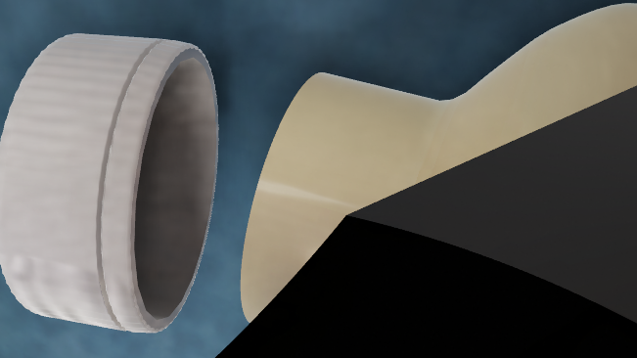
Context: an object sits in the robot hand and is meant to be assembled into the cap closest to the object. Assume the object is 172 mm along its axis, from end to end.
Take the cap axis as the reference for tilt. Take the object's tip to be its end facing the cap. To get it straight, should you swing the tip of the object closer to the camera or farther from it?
closer
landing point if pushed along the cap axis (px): (174, 184)
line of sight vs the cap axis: 74°

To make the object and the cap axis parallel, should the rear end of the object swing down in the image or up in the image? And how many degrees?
8° up

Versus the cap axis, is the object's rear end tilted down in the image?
yes
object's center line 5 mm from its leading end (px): (328, 209)
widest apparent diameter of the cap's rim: 263 px
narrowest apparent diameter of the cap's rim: 74 px
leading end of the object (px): (293, 199)
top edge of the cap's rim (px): (197, 59)
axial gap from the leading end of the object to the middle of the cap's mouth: 17 mm
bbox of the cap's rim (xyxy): [133, 57, 216, 318]

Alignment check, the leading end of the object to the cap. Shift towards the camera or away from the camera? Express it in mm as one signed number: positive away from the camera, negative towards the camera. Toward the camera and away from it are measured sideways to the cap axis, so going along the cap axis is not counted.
3
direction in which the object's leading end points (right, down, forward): [-0.94, -0.26, 0.23]
